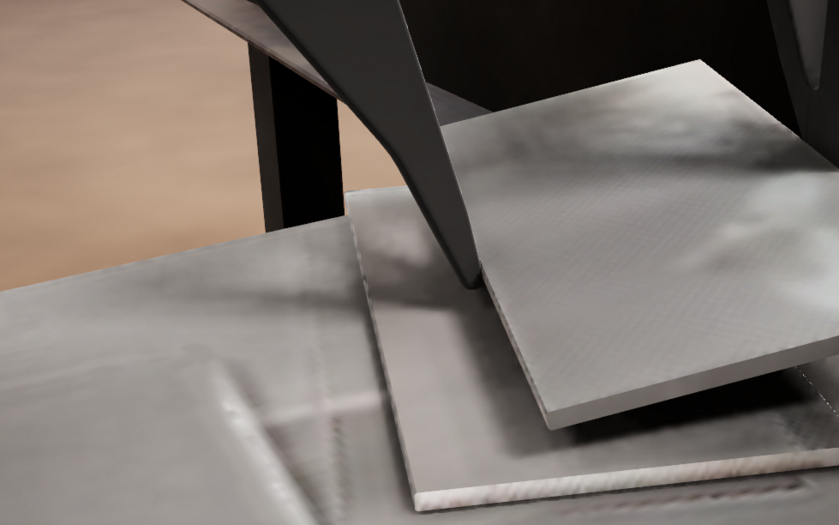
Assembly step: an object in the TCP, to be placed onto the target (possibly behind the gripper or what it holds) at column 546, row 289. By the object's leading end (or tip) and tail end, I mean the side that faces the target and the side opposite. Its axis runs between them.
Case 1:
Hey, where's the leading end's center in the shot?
(644, 207)
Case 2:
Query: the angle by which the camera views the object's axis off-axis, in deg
65°
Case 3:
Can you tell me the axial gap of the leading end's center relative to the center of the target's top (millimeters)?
13.1 mm
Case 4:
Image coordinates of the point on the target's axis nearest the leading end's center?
(546, 218)
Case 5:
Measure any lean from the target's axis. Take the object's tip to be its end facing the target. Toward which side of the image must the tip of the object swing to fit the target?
Left
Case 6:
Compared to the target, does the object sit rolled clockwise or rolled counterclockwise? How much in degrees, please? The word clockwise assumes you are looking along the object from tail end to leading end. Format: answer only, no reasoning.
0°
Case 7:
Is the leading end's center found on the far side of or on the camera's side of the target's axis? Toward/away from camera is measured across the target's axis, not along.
Far side
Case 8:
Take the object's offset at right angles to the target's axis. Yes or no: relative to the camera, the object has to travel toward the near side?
Yes
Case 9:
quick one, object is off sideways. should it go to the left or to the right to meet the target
to the left
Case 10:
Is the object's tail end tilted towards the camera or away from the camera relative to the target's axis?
Towards
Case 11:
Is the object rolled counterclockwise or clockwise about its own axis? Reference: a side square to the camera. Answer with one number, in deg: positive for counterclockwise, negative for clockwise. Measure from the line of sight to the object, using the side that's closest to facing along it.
13
